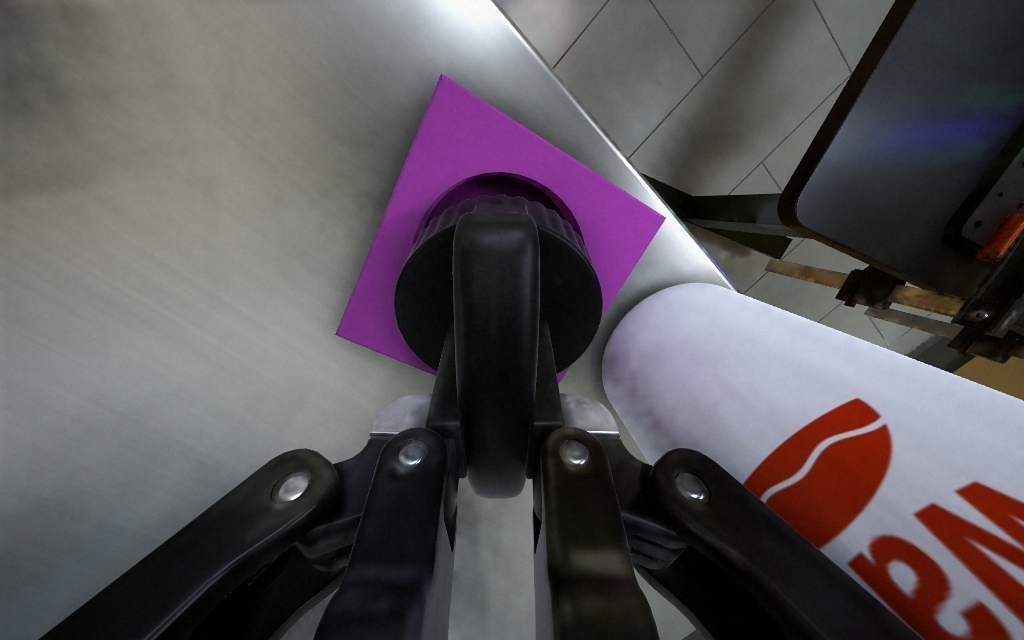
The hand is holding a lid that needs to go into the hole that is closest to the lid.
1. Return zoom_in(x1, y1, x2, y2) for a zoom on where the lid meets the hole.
zoom_in(280, 40, 710, 470)
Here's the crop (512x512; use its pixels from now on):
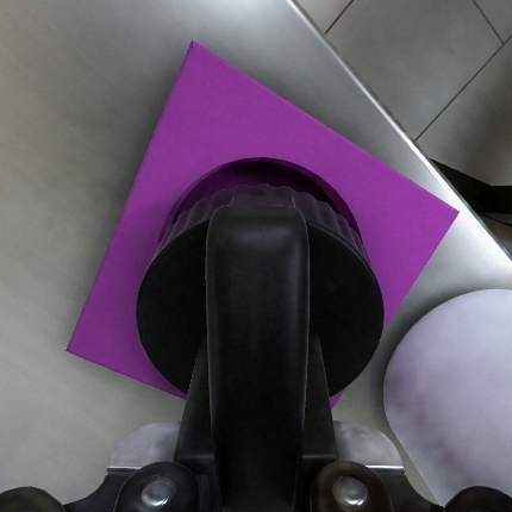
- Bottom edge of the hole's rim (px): (263, 365)

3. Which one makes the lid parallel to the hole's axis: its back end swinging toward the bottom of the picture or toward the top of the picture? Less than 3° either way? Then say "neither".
Up

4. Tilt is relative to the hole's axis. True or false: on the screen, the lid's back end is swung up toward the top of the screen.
False
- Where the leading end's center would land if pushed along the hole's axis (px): (260, 286)
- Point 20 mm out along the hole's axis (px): (266, 284)
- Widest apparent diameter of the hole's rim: 208 px
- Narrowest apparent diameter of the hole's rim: 206 px

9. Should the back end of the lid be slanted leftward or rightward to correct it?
It should be slanted rightward.

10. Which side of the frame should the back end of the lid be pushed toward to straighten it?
Right
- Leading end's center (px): (262, 293)
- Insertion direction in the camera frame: [-0.09, -0.35, 0.93]
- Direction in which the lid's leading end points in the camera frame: [-0.01, -0.60, 0.80]
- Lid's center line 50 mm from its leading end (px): (259, 412)

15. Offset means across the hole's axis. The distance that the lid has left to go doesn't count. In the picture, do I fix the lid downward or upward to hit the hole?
Fix it upward in the picture.

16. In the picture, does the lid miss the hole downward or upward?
It misses downward in the picture.

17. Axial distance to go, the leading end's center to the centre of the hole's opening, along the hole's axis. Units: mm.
Hard to tell when looking along the axis: probably 0 to 13 mm. A side view would help.
